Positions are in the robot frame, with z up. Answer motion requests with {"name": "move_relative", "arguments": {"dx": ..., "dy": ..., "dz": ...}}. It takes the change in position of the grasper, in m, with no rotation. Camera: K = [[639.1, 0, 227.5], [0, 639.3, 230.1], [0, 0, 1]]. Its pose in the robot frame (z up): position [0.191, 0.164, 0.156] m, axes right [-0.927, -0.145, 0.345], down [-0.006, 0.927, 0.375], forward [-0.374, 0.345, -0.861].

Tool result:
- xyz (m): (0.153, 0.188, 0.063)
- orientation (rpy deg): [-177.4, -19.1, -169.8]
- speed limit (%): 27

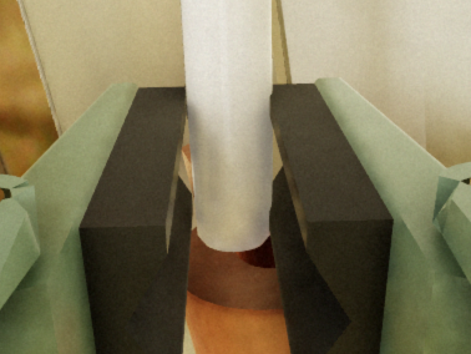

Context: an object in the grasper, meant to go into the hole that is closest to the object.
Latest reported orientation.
[-177.4, -19.1, -169.8]

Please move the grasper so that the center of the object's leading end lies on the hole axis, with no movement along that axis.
{"name": "move_relative", "arguments": {"dx": -0.007, "dy": -0.003, "dz": 0.003}}
